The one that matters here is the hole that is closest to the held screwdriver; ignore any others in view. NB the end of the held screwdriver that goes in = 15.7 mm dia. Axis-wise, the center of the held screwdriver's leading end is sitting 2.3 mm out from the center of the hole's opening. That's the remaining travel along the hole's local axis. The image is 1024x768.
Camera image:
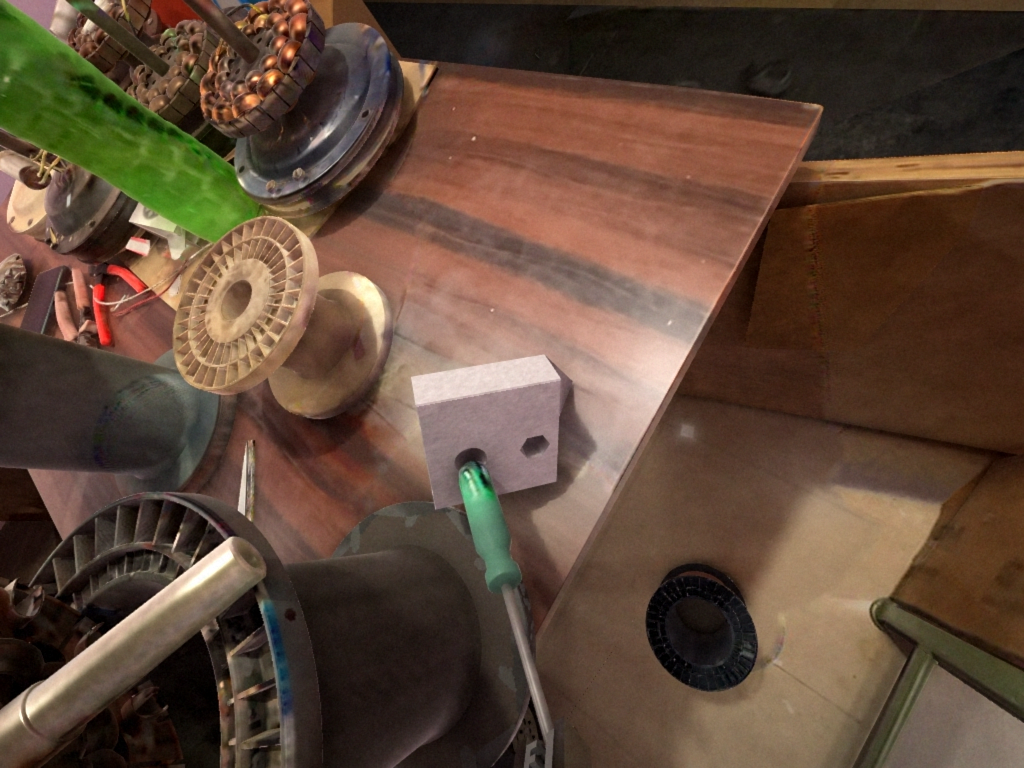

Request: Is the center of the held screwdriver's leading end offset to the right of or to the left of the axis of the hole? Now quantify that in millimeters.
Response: 0.6 mm left
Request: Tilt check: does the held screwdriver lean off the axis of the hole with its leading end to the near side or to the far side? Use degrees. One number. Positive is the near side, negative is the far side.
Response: -1
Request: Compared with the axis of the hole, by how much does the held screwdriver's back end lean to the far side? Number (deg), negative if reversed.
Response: -1
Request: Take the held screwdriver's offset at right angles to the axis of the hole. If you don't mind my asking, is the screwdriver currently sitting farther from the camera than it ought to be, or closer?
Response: farther
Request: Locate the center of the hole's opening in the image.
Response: x=470, y=460
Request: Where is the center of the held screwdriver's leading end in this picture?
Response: x=471, y=468
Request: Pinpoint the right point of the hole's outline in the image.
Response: x=486, y=455
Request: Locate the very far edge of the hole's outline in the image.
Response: x=474, y=472
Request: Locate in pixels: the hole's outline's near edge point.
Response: x=467, y=448
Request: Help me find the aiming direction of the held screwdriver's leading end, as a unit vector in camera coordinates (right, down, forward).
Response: [-0.28, -0.52, 0.81]
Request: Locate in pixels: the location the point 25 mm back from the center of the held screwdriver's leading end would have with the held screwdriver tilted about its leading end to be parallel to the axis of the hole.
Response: x=482, y=505
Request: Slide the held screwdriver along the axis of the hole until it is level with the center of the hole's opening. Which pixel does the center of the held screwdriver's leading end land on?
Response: x=470, y=465
